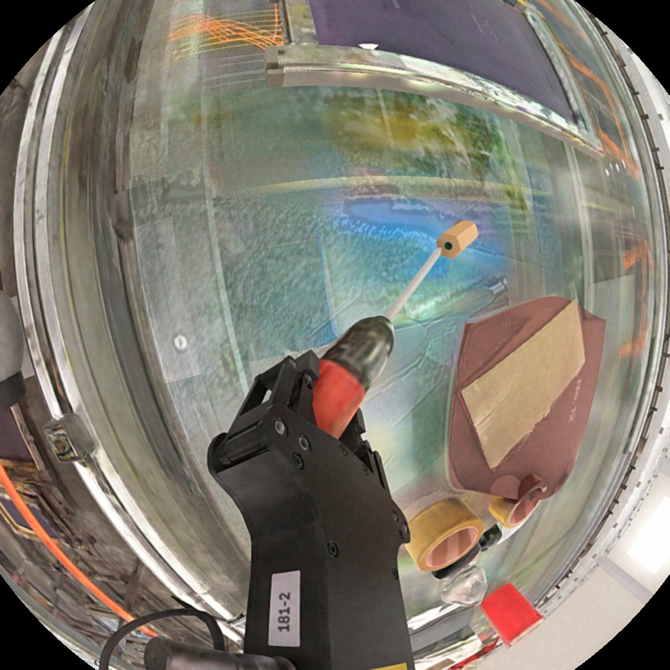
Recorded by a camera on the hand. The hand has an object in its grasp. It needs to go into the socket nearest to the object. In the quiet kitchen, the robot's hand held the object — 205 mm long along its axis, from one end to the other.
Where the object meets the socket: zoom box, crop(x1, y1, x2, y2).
crop(380, 180, 480, 280)
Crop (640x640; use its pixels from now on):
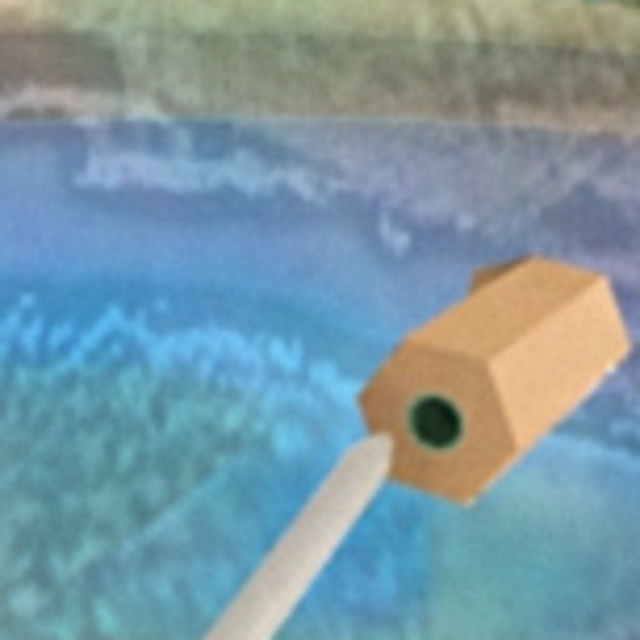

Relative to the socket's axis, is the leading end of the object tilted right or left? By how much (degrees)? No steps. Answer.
4° left

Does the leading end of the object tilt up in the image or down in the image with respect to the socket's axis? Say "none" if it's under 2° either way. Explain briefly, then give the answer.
Leading end at (385, 438)
30 mm back along its center line: (297, 561)
If it were straight, that would be at (286, 511)
The difference has a component of 46.8 px down in the image
At about 7.75 px/mm, that's 46.8 / 7.75 = 6.0 mm
Its back end leans asin(6.0 / 30) = 12° that way, so its leading end points up in the image
Final answer: Up

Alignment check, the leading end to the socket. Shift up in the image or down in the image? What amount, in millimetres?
3.5 mm up

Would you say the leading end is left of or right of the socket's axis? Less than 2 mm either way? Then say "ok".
Left

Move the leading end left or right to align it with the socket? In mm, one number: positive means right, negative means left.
+5.4
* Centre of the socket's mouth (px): (435, 422)
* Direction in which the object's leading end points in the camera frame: [0.59, -0.68, 0.45]
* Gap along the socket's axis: 2.4 mm
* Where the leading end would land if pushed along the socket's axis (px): (392, 433)
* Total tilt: 12°
